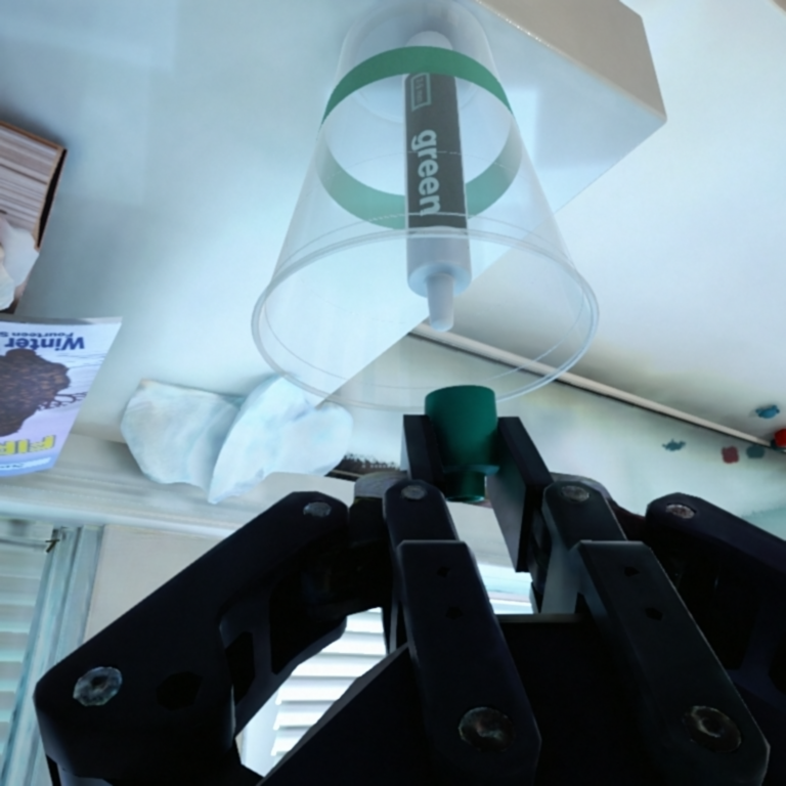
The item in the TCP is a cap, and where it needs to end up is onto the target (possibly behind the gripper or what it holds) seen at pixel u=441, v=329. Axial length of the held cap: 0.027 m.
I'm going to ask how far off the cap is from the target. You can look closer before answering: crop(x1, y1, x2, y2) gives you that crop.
crop(350, 300, 580, 530)
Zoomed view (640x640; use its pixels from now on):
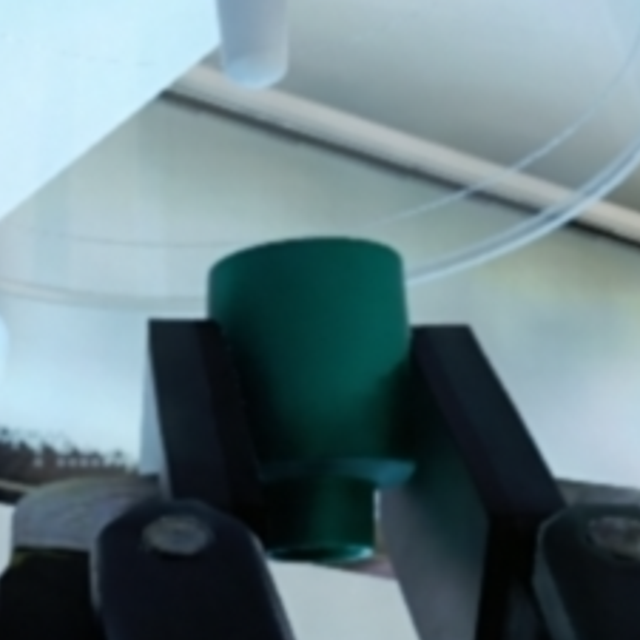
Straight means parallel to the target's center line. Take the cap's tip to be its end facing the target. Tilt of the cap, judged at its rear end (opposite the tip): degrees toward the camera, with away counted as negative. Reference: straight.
-7.1°
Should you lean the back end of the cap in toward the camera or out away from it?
toward
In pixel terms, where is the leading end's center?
[303, 263]
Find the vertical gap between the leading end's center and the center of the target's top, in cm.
1.72
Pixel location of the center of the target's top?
[255, 83]
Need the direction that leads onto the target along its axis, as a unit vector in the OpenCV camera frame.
[-0.01, -0.90, 0.44]
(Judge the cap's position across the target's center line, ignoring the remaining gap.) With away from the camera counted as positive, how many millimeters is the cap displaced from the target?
4.3 mm
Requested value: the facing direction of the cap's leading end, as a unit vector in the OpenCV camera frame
[-0.01, -0.95, 0.32]
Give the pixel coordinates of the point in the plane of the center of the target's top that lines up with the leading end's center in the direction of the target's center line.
[294, 104]
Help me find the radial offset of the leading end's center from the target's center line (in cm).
0.56
